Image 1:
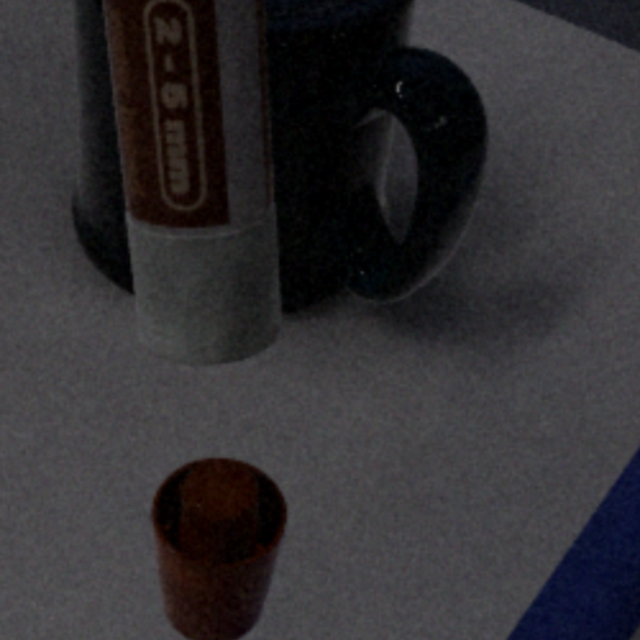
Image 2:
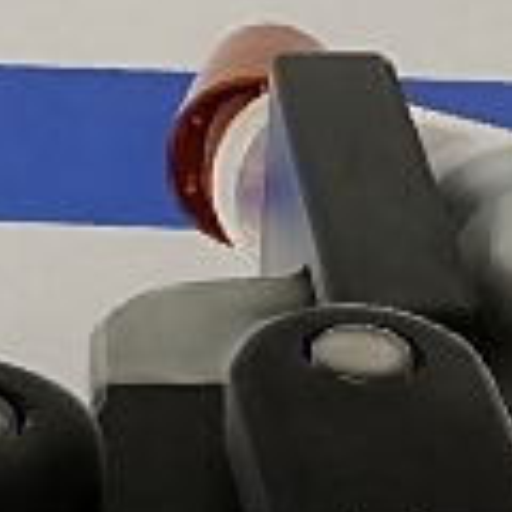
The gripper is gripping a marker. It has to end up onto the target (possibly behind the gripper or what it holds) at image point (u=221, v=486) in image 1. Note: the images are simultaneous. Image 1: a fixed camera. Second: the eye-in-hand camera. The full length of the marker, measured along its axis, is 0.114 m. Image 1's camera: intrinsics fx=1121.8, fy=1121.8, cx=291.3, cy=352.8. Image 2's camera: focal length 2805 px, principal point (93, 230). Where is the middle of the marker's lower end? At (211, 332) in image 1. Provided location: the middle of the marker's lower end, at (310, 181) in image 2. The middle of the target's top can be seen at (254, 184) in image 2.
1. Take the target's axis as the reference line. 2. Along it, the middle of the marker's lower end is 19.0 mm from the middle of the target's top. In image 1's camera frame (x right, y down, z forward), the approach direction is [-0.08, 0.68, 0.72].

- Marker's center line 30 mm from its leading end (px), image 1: (191, 93)
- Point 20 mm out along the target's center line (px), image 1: (228, 385)
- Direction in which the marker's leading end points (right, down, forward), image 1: [0.04, 0.88, 0.47]
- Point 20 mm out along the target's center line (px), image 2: (238, 263)
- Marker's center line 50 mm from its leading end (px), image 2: (411, 233)
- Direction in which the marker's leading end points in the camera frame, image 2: [-0.06, -0.09, 0.99]
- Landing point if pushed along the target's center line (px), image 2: (320, 111)
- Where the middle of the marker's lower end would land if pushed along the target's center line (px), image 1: (206, 429)
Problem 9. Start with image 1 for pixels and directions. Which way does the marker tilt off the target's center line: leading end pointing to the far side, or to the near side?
Near side
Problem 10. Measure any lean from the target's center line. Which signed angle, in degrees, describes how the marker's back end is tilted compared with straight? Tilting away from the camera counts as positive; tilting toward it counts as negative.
+18°
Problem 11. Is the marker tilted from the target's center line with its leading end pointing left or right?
Right
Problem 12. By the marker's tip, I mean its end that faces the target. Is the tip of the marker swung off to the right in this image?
Yes.
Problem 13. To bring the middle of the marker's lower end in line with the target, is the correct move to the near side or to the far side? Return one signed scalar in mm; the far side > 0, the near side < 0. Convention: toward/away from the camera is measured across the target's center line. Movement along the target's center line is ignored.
-9
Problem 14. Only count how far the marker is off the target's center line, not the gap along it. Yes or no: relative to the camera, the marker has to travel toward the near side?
Yes
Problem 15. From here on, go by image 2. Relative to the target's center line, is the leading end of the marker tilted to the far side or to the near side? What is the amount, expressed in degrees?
Far side, 18°
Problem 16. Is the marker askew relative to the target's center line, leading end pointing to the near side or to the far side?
Far side
